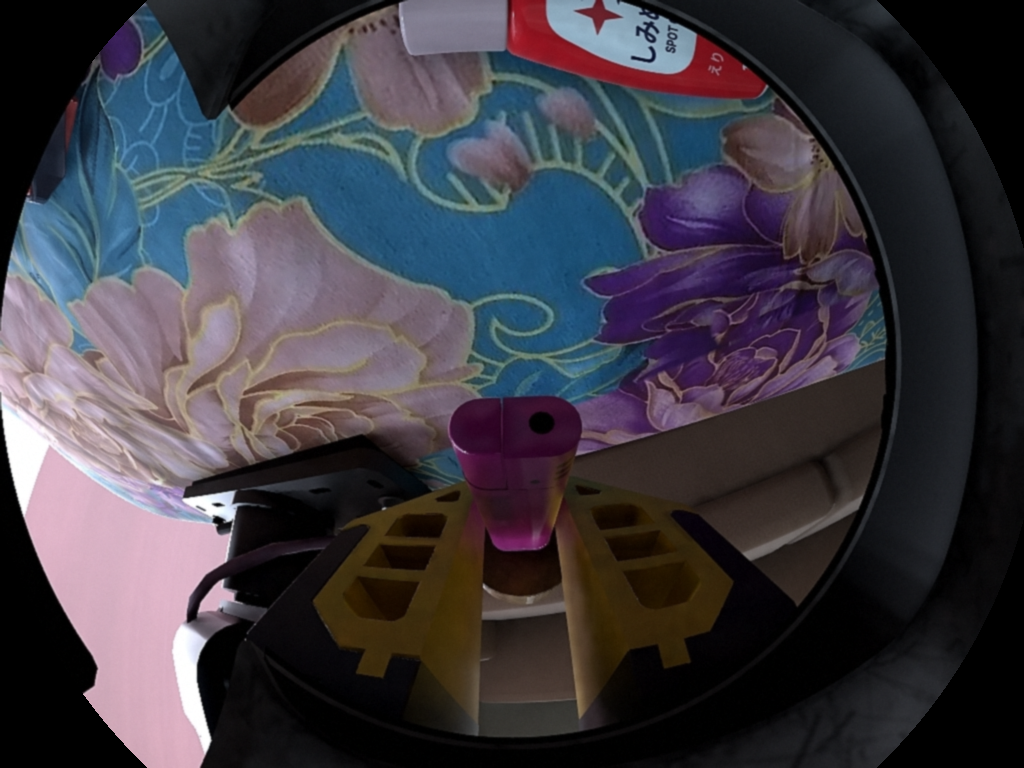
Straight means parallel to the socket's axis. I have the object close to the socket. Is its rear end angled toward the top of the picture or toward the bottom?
Bottom

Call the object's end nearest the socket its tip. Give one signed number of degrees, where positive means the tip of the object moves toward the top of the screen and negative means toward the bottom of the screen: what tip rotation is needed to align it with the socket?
-3.4
